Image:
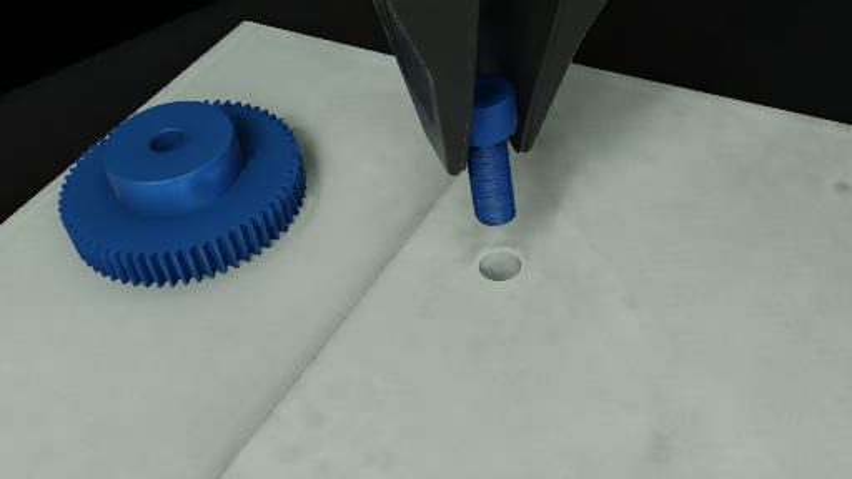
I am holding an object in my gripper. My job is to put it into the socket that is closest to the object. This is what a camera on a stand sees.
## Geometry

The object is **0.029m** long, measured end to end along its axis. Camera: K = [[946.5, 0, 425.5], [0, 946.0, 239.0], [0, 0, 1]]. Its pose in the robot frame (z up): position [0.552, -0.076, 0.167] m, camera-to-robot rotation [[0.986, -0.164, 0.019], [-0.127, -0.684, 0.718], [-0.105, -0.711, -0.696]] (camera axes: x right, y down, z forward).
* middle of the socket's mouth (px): (499, 265)
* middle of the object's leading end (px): (495, 213)
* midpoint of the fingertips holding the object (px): (474, 142)
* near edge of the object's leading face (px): (496, 226)
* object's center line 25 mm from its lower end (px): (480, 106)
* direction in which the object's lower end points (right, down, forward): [0.15, 0.76, 0.63]
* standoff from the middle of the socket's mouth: 1.86 cm
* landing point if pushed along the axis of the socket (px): (500, 277)
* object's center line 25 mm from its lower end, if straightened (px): (487, 112)

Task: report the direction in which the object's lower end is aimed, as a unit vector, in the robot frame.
[0.04, -0.08, -1.00]

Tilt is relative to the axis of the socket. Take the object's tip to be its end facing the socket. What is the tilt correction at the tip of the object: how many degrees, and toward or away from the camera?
4° away from the camera

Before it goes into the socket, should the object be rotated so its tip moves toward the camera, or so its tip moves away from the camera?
It should be rotated so its tip moves away from the camera.

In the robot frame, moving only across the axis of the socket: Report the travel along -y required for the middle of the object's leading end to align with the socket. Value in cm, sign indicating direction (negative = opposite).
-0.37

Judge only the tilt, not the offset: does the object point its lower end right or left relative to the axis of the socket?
right

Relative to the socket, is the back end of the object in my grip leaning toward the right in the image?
No

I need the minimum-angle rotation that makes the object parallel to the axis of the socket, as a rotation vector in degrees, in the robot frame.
[5, 2, 0]

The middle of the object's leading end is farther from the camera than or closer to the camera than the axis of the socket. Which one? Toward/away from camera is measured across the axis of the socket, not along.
closer

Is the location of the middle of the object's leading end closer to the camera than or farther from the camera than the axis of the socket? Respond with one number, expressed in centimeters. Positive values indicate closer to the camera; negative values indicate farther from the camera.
0.37
